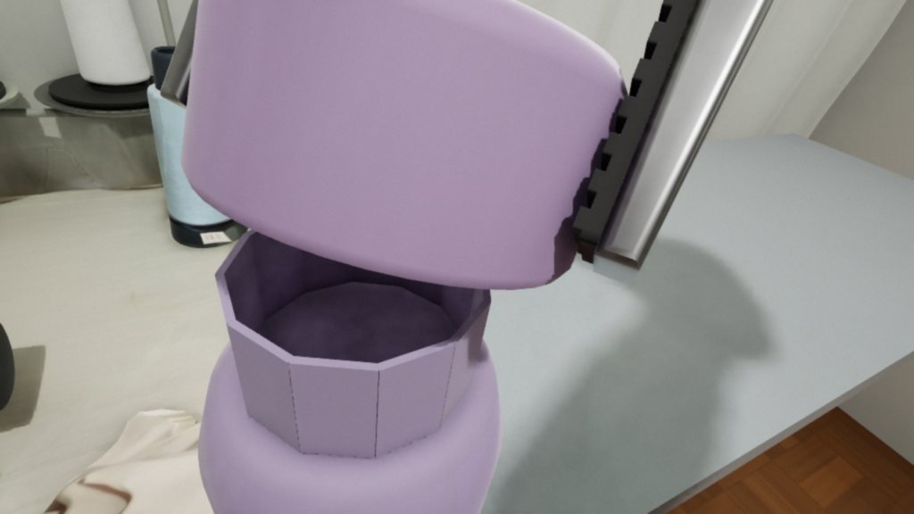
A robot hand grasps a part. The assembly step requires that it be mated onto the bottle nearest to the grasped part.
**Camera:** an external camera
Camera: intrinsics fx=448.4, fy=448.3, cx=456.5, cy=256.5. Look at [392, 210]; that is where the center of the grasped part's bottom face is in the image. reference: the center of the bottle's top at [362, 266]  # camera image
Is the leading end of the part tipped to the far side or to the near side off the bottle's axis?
near side
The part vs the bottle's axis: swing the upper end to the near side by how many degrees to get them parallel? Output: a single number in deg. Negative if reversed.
16.9
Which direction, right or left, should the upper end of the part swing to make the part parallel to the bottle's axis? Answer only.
left
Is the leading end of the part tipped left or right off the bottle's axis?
left
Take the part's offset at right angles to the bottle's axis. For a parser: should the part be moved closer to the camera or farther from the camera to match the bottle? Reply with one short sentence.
It should be moved farther from the camera.
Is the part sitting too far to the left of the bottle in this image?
No
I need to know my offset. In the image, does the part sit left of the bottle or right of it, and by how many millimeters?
Right of it, 4.6 mm
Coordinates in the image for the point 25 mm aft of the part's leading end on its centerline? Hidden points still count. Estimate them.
[436, 39]
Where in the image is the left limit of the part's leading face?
[195, 162]
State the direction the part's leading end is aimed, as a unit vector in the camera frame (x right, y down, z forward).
[-0.28, 0.92, 0.28]
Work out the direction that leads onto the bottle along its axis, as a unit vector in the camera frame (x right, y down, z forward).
[-0.13, 0.80, 0.58]
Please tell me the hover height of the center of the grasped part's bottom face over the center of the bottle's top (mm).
17.0 mm
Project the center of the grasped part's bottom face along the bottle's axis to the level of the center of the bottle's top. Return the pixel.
[387, 294]
